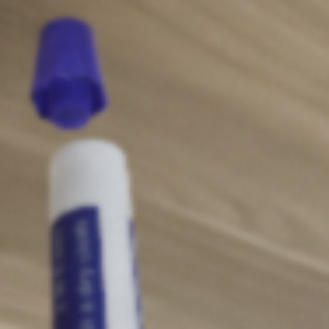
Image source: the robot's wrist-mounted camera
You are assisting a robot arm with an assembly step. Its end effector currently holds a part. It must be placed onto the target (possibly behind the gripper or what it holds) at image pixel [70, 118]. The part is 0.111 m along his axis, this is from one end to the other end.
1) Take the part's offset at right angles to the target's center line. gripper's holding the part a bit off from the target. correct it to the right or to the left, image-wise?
to the left
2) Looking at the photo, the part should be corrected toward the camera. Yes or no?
No
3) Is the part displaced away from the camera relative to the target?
No
